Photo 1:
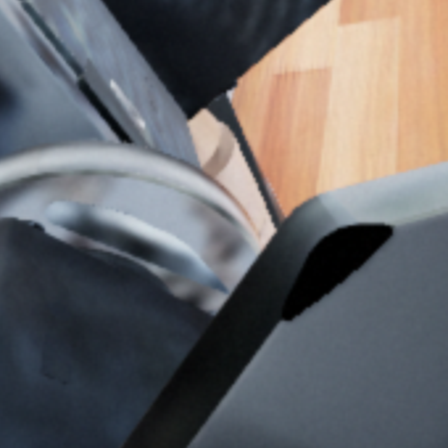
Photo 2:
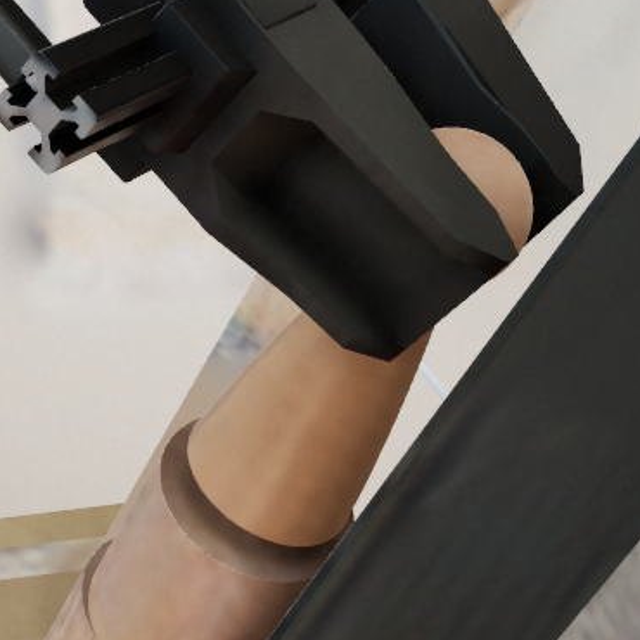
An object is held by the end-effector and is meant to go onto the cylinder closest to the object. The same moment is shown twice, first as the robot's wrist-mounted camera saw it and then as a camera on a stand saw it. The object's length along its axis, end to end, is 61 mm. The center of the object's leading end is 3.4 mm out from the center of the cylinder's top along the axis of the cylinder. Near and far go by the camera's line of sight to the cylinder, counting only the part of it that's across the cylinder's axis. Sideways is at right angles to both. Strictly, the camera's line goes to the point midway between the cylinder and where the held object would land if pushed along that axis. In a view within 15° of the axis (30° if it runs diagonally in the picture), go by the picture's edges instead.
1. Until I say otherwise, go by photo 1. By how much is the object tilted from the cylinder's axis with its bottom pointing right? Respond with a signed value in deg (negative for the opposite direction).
7
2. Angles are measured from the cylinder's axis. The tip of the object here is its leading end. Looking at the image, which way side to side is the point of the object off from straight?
Right
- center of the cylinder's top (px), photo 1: [187, 154]
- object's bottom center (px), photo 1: [182, 147]
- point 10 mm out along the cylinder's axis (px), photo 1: [174, 130]
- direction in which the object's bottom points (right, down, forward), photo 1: [0.49, 0.66, 0.57]
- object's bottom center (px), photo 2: [267, 478]
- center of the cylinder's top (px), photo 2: [258, 495]
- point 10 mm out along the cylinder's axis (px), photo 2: [286, 450]
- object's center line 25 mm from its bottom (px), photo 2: [353, 352]
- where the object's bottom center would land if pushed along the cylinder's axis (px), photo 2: [257, 493]
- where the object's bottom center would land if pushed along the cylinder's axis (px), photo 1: [186, 155]
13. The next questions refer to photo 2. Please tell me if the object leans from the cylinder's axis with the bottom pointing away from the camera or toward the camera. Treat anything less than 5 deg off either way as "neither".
toward
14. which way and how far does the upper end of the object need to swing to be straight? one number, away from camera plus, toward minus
-7°
